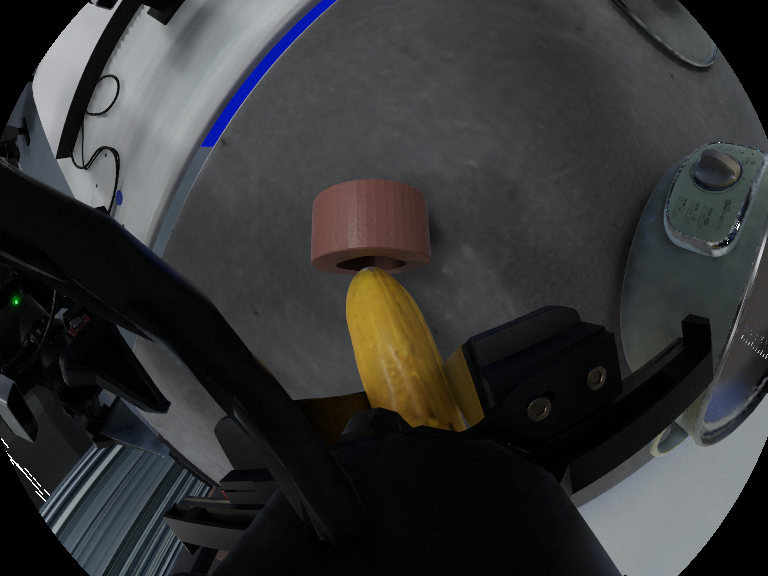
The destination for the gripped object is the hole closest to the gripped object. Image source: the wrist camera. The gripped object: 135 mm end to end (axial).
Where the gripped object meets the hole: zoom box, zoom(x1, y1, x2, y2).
zoom(240, 230, 480, 470)
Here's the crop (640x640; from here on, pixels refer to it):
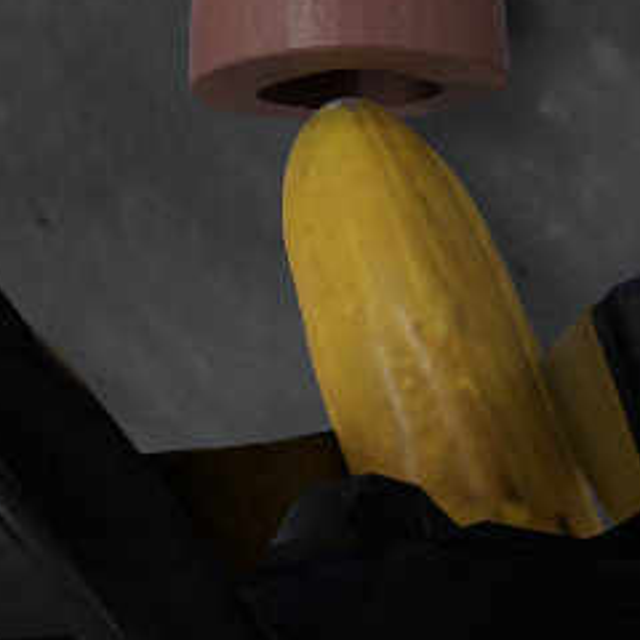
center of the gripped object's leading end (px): (330, 104)
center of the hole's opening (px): (349, 92)
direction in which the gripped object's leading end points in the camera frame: [-0.36, -0.90, 0.25]
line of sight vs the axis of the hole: 77°
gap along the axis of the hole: 3.1 mm
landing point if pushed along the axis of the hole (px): (330, 87)
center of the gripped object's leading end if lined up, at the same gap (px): (350, 108)
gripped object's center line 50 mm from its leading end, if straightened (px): (338, 380)
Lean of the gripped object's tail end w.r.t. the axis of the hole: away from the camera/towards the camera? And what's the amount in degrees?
towards, 9°
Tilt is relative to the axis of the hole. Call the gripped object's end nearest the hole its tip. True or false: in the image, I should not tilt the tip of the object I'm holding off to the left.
True
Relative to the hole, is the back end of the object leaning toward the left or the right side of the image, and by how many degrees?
Toward the right side, 19 degrees
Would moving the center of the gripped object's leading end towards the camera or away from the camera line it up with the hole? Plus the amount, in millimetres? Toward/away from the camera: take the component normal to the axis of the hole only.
Hard to tell from this view: somewhere between 0.0 mm and 10.0 mm away. A closer look or another angle would help.
